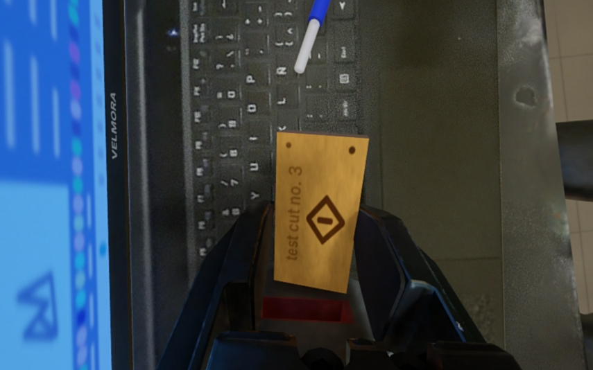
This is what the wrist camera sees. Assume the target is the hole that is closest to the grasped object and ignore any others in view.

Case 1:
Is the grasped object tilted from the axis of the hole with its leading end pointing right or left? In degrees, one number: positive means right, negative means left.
1
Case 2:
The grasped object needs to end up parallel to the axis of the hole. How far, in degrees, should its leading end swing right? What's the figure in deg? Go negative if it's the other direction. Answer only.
-1
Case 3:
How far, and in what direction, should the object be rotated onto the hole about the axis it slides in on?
11 degrees counterclockwise
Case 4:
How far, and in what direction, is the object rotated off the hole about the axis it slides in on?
11 degrees clockwise
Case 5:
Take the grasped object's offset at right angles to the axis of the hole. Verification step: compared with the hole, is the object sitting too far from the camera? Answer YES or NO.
YES
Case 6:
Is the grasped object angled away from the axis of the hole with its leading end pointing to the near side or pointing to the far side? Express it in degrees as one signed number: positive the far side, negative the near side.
1
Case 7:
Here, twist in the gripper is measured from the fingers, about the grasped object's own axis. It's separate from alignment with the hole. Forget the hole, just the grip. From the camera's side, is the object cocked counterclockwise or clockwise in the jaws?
clockwise
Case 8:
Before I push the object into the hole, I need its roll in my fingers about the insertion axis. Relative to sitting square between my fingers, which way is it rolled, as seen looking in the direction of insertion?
Clockwise
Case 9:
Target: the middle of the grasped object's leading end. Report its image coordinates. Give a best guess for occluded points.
[310, 280]
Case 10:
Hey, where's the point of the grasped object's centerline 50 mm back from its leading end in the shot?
[319, 179]
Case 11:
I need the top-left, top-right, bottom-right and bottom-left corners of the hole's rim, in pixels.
[263, 297], [343, 301], [348, 322], [259, 317]
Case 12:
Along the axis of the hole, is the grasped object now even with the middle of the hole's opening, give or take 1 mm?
No
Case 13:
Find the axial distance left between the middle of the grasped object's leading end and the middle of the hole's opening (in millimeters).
3.3 mm
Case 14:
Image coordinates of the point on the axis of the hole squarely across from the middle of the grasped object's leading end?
[304, 302]
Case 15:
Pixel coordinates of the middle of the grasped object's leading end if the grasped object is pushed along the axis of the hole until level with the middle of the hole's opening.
[310, 286]
